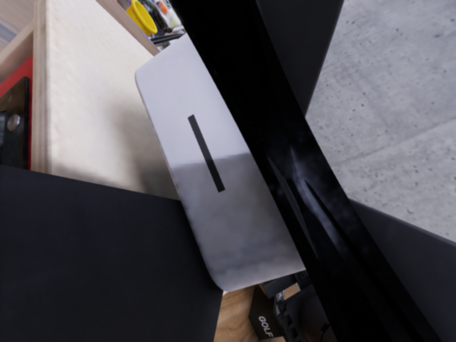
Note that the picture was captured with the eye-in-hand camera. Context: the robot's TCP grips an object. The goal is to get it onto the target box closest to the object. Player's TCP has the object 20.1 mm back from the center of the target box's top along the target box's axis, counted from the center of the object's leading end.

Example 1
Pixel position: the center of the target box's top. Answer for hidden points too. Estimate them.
(192, 159)
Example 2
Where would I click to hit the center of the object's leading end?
(223, 173)
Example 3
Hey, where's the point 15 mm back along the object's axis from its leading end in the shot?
(250, 160)
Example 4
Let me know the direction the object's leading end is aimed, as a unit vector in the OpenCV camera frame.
[-0.87, 0.41, 0.27]
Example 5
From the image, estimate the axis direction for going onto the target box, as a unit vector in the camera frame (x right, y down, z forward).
[-0.87, 0.40, 0.30]
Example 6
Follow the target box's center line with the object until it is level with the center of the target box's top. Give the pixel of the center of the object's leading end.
(191, 188)
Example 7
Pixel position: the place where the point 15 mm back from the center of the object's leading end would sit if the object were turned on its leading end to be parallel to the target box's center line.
(250, 161)
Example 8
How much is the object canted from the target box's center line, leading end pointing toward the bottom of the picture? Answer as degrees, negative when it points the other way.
1
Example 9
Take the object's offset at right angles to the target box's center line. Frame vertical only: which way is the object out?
Toward the bottom
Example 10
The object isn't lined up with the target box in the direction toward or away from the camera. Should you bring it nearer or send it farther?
Farther
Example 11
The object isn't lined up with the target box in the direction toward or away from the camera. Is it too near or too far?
Too near
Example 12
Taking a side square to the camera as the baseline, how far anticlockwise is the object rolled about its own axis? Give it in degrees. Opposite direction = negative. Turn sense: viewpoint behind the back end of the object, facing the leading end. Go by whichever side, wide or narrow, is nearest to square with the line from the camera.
-8
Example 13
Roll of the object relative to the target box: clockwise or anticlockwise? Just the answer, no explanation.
anticlockwise
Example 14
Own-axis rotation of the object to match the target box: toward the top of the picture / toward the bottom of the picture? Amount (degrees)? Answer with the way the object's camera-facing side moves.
up, 12°
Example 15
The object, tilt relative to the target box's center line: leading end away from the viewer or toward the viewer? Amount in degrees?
toward, 2°
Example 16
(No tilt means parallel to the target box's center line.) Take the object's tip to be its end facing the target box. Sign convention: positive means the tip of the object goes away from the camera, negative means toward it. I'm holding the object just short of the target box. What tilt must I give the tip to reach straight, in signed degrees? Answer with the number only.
2
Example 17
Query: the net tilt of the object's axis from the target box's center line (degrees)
2°
